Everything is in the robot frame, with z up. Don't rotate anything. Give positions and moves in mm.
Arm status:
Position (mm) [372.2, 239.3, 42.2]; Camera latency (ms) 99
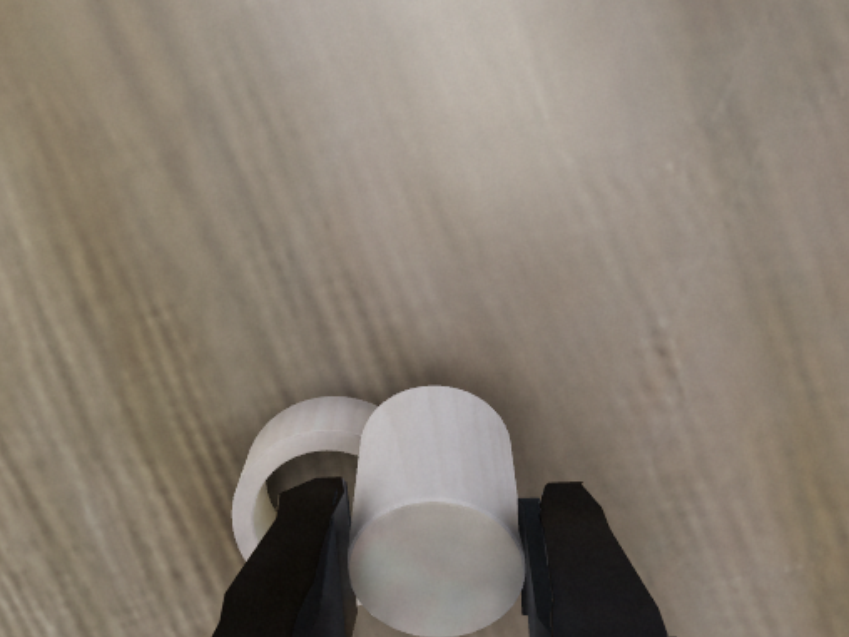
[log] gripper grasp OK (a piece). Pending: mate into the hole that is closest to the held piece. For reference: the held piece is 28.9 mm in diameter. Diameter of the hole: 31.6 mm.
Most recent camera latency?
99 ms
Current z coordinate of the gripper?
42.2
